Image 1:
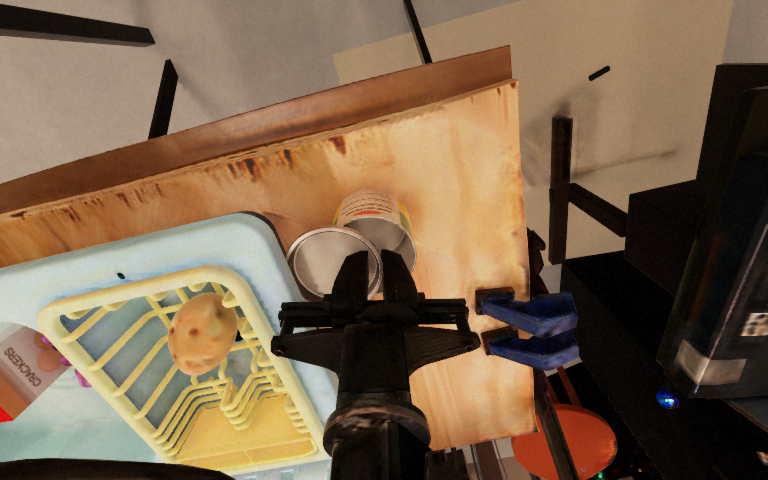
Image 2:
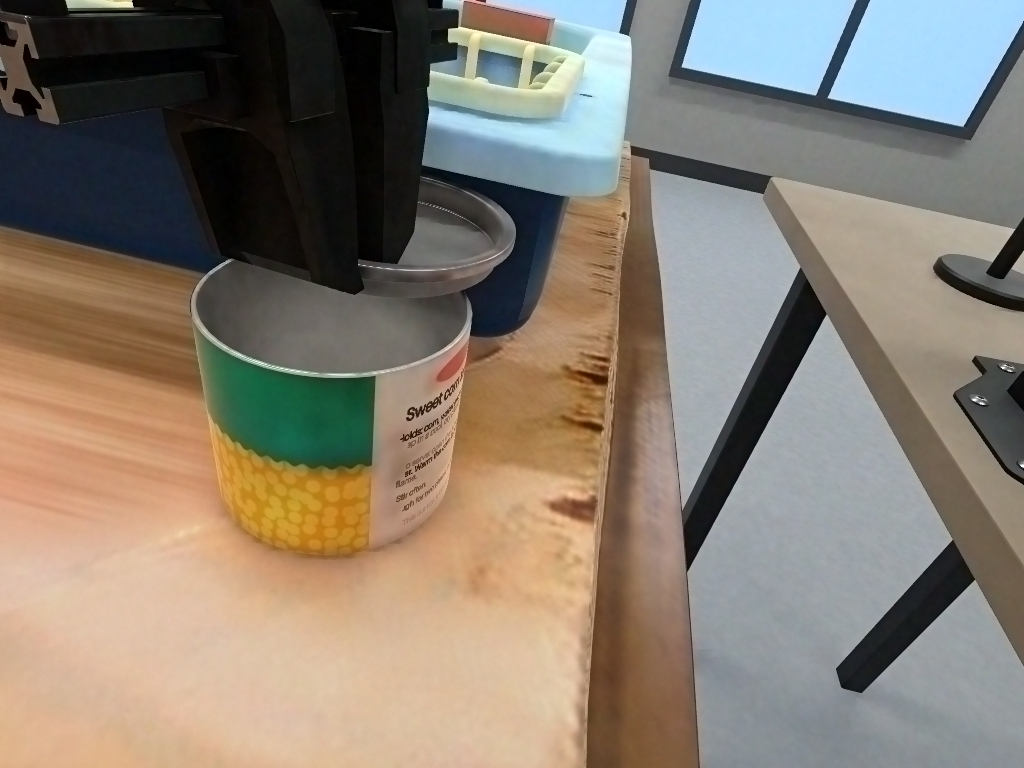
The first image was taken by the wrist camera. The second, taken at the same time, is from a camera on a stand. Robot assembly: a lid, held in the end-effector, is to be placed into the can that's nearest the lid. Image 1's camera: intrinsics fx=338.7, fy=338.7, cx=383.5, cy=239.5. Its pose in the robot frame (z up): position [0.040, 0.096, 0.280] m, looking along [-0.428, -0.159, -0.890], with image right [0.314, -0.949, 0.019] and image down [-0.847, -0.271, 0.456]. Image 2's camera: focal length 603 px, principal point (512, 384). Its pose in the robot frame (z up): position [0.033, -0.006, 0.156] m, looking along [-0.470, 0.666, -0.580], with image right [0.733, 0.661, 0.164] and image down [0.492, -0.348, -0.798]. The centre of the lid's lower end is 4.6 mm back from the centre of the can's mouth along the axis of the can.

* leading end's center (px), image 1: (335, 264)
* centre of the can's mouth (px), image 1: (371, 257)
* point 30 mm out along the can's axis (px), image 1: (370, 283)
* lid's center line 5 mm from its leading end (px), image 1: (334, 268)
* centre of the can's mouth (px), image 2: (339, 297)
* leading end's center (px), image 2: (389, 244)
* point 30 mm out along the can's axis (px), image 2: (339, 162)
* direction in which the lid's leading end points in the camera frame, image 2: [-0.17, 0.79, 0.59]
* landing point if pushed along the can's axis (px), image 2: (388, 260)
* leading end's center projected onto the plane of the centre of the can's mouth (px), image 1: (336, 261)
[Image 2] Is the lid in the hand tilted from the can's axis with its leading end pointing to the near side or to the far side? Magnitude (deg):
far side, 1 deg
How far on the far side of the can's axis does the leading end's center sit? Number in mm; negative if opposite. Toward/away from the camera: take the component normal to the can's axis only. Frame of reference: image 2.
+20.5
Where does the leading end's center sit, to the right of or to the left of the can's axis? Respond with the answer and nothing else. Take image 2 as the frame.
right
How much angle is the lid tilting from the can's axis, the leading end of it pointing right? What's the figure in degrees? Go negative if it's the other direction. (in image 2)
0
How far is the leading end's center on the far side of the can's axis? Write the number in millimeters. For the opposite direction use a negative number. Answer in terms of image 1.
+5.6
